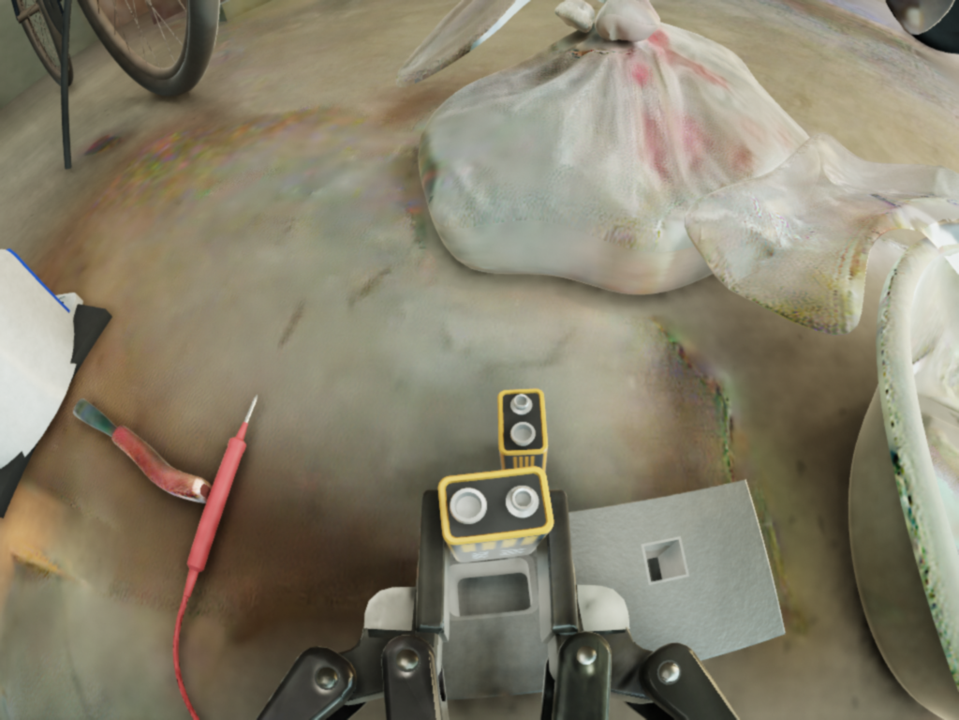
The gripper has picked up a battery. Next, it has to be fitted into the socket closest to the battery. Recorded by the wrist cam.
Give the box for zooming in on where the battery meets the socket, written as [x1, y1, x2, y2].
[370, 450, 610, 690]
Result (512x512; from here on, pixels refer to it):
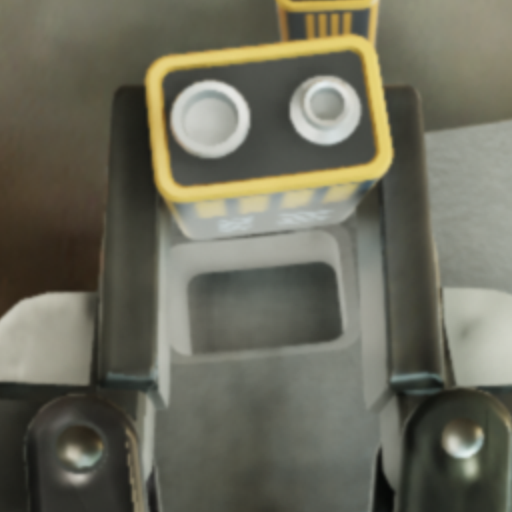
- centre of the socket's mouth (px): (254, 293)
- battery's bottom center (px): (261, 178)
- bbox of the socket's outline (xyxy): [162, 228, 349, 356]
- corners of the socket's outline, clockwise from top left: (162, 245), (336, 228), (349, 339), (169, 356)
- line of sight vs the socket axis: 9°
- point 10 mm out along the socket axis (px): (249, 283)
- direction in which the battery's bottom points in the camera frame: [0.01, 0.49, 0.87]
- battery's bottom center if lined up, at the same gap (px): (250, 286)
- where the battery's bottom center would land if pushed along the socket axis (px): (264, 190)
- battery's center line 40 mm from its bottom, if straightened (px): (241, 92)
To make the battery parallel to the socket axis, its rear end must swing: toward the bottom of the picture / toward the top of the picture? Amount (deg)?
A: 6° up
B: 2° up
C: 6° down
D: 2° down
A
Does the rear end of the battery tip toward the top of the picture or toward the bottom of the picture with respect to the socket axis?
down
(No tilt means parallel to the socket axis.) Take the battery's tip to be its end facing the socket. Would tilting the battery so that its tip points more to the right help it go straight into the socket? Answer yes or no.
yes
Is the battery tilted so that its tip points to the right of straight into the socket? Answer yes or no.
no
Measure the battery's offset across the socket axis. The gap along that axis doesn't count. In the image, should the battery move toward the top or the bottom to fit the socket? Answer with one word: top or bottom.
bottom
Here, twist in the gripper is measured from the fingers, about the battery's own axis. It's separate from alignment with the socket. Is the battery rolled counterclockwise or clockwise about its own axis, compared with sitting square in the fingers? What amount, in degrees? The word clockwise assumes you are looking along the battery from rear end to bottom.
counterclockwise, 7°
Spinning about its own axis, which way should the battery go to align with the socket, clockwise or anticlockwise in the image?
It should go clockwise.
